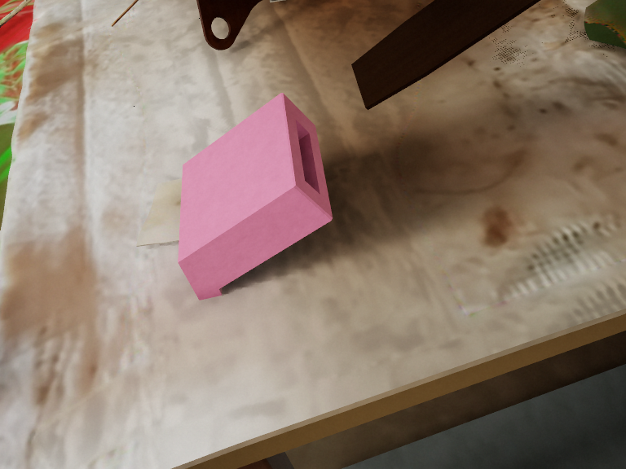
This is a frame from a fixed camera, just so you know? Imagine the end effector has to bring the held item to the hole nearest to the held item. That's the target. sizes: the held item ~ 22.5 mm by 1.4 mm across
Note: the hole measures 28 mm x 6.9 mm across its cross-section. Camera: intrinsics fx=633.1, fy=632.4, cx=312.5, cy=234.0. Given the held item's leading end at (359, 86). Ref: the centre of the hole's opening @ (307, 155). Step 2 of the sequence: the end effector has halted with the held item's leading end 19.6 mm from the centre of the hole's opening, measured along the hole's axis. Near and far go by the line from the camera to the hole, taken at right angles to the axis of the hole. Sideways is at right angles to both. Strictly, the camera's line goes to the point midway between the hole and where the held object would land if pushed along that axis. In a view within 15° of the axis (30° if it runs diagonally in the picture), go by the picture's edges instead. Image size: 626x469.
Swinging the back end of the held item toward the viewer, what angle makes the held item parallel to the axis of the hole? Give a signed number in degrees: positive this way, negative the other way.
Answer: -3

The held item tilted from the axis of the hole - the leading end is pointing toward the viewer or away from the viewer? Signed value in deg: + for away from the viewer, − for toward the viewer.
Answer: 3

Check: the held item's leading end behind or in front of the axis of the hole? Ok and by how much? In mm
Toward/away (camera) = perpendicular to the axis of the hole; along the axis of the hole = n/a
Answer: behind, 18 mm

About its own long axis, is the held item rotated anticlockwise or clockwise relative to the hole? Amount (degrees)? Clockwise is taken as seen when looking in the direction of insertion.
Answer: anticlockwise, 10°

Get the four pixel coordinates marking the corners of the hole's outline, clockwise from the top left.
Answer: (295, 119), (309, 132), (320, 194), (304, 180)

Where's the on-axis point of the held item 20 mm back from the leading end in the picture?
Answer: (415, 47)

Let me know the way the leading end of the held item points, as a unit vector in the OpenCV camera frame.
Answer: [-0.78, 0.46, 0.42]

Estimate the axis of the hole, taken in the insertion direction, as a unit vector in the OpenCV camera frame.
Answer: [-0.79, 0.48, 0.38]

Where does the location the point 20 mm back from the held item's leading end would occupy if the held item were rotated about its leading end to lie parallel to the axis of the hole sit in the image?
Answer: (416, 47)

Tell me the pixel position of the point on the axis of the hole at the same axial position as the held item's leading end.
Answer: (363, 117)
